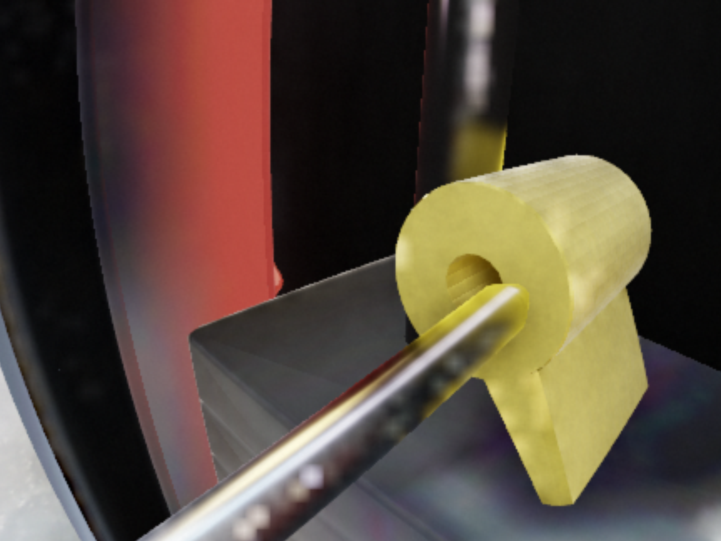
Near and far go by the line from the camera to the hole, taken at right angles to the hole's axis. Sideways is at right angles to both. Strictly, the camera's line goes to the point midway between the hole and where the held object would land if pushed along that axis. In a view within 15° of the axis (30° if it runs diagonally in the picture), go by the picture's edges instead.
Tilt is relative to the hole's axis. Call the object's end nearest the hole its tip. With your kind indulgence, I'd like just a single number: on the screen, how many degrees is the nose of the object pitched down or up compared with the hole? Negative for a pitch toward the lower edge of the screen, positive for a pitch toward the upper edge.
+4°
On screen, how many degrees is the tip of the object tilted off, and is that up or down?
4°, up
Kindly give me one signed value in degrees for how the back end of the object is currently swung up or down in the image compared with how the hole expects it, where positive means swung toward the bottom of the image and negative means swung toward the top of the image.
+4°
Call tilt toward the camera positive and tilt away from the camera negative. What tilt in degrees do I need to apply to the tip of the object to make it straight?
-3°
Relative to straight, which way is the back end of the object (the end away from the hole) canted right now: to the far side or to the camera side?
Far side
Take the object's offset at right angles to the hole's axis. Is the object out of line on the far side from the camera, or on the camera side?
On the camera side, 7 mm.
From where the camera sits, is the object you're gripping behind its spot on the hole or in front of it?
In front
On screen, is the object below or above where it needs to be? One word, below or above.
below
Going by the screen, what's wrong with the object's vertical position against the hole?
It's low
